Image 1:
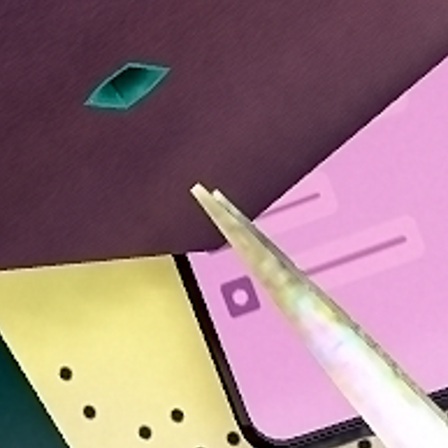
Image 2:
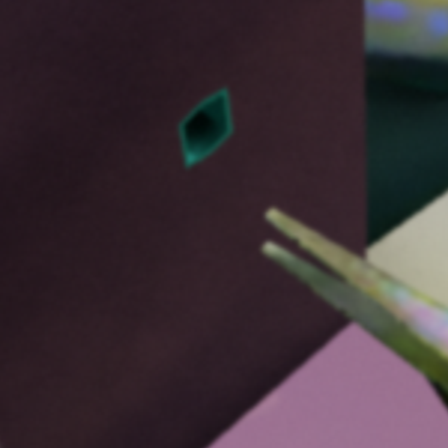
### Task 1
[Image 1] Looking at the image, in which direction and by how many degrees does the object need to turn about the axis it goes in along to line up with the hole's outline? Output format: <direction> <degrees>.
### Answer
counterclockwise 12.5

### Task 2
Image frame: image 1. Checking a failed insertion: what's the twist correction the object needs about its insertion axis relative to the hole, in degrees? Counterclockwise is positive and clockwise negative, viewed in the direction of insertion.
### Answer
12.5°

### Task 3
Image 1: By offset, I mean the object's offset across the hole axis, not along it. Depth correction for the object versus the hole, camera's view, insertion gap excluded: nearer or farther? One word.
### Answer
nearer

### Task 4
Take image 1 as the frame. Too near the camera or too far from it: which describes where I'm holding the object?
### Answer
Too far from it.

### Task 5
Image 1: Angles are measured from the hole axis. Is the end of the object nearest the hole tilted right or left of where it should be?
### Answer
left

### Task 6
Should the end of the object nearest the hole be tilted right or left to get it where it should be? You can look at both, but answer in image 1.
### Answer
right

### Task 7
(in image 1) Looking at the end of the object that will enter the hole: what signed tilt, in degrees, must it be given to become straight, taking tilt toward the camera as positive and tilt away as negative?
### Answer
1.6°

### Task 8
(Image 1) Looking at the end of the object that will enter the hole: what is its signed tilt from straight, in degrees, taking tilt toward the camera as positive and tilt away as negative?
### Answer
-1.6°
